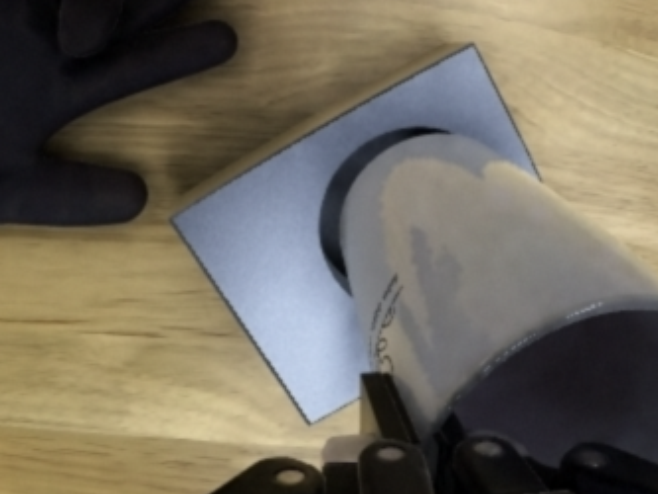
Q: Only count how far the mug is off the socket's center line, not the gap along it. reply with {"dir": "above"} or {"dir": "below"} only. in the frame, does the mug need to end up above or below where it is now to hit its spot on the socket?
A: {"dir": "below"}
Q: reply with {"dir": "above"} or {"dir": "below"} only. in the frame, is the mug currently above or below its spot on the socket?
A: {"dir": "above"}
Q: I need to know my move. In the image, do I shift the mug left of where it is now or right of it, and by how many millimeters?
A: Left of it, 4 mm
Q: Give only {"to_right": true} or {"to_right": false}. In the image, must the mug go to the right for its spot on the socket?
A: {"to_right": false}
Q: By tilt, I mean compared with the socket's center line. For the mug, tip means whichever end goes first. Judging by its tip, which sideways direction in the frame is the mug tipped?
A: Left
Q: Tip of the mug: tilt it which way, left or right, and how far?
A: 4° to the right
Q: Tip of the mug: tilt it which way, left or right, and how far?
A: 4° to the right
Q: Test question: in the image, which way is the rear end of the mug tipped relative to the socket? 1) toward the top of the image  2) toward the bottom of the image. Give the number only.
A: 2
